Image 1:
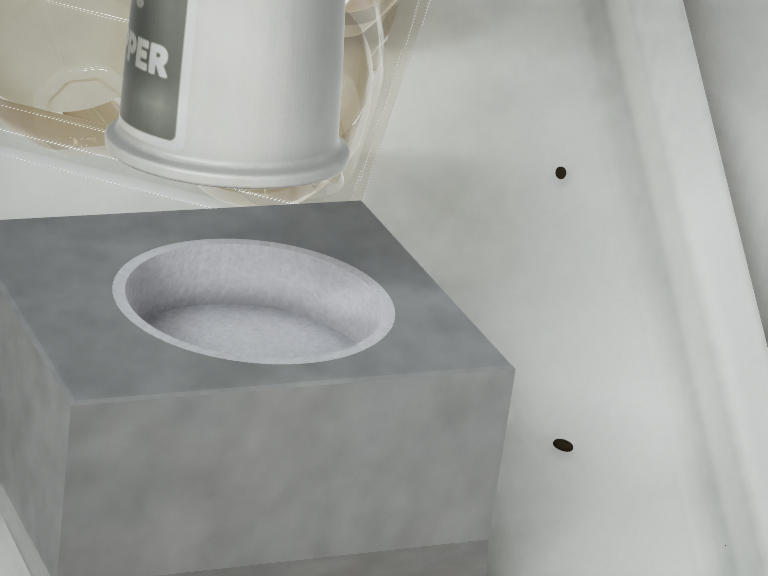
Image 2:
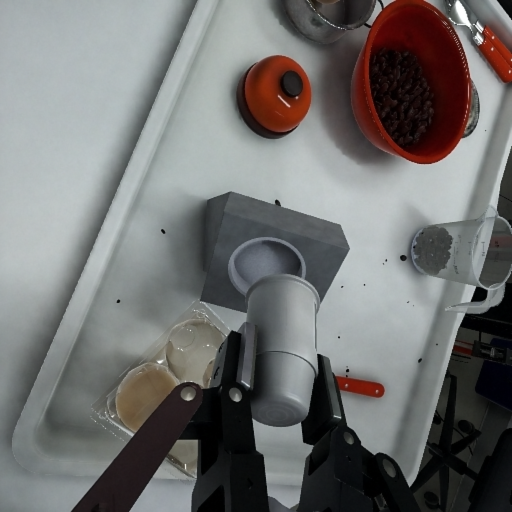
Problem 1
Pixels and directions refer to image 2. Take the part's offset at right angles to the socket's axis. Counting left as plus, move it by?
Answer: 10.7 mm
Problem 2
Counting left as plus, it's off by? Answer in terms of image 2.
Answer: -10.7 mm
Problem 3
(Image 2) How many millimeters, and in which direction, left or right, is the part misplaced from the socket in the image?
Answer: 10.7 mm, right
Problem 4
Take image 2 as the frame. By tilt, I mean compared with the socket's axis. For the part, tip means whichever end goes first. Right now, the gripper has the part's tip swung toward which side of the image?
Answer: Right
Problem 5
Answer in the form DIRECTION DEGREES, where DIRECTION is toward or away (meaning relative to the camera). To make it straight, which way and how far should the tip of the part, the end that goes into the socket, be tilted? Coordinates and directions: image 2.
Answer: away 5.6
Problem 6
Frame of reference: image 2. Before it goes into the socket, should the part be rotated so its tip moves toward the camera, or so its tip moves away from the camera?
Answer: It should be rotated so its tip moves away from the camera.
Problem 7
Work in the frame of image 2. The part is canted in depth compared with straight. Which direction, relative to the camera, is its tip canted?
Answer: Toward the camera
